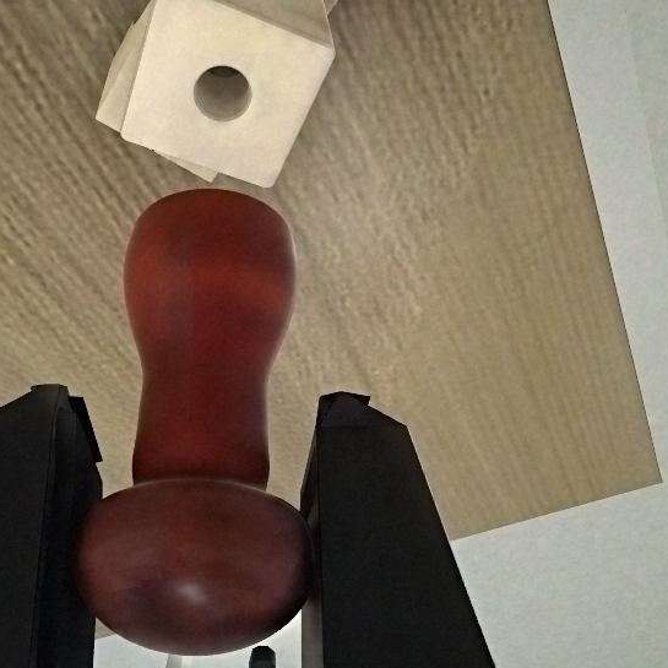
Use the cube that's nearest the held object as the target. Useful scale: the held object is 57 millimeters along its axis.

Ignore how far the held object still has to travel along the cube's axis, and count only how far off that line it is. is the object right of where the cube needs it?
no
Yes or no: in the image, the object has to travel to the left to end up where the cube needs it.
No
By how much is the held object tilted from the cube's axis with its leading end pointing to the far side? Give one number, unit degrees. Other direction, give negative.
-16
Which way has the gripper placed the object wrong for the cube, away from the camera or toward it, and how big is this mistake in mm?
Away from the camera, 7.8 mm.
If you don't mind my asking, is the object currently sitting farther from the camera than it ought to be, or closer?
farther
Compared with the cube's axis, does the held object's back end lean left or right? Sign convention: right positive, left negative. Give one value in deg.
-1
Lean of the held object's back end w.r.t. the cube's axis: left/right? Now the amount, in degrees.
left, 1 deg
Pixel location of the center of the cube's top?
(222, 96)
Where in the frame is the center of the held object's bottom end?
(213, 241)
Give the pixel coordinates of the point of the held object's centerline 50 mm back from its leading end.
(194, 586)
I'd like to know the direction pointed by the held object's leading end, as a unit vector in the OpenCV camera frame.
[0.01, -0.86, 0.51]
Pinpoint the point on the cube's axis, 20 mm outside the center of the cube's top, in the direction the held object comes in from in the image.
(220, 155)
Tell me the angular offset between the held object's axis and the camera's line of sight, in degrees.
51 deg
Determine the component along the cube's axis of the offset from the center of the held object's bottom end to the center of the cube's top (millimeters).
31.5 mm
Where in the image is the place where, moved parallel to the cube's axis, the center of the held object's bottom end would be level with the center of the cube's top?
(217, 138)
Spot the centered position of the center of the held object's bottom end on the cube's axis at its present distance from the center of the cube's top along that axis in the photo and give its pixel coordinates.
(219, 196)
